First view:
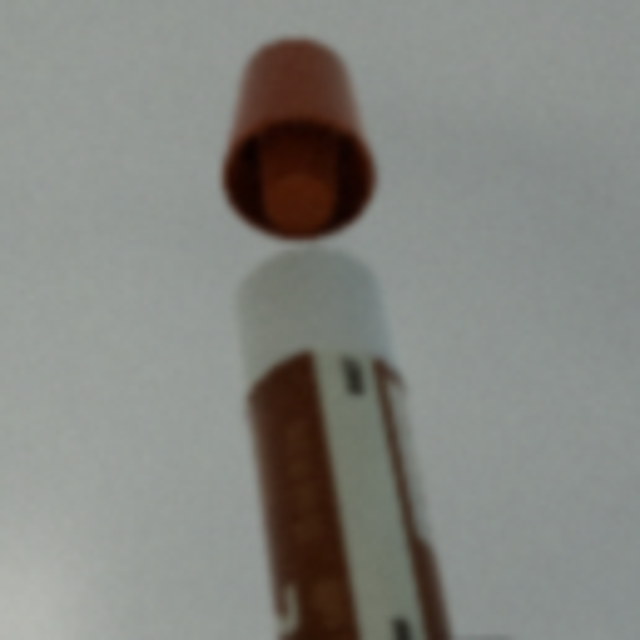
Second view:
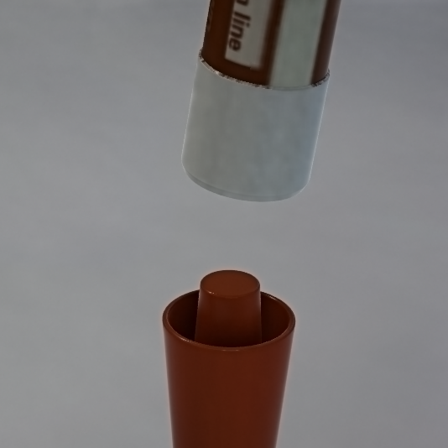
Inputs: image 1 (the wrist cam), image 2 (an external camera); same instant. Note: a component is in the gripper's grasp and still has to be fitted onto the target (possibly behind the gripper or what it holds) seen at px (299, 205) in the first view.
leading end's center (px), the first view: (307,302)
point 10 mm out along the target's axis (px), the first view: (301,254)
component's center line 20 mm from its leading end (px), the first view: (329,427)
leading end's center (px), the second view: (244,175)
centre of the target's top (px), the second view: (230,282)
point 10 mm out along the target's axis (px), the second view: (232,218)
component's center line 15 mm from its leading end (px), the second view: (261,74)
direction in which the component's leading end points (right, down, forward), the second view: [-0.13, 0.87, 0.47]
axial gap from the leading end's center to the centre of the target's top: 17.1 mm
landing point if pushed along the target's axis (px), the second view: (240,286)
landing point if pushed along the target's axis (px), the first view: (305,216)

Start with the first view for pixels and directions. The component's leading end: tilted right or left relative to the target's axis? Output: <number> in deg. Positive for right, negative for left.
-6

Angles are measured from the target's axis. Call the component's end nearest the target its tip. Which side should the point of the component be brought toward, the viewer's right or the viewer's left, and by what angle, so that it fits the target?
The viewer's right, 6°

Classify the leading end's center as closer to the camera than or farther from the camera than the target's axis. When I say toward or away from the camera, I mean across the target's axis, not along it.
farther

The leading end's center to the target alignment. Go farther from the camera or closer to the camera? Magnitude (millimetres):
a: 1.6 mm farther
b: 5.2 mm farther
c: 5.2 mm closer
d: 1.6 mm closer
d

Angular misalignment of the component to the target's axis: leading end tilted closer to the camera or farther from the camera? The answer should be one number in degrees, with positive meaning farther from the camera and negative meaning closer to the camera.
-4

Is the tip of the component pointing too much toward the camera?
Yes

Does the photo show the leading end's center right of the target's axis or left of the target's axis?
right

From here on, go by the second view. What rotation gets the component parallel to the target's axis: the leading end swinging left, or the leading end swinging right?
right

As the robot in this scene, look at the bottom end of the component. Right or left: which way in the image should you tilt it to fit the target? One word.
right
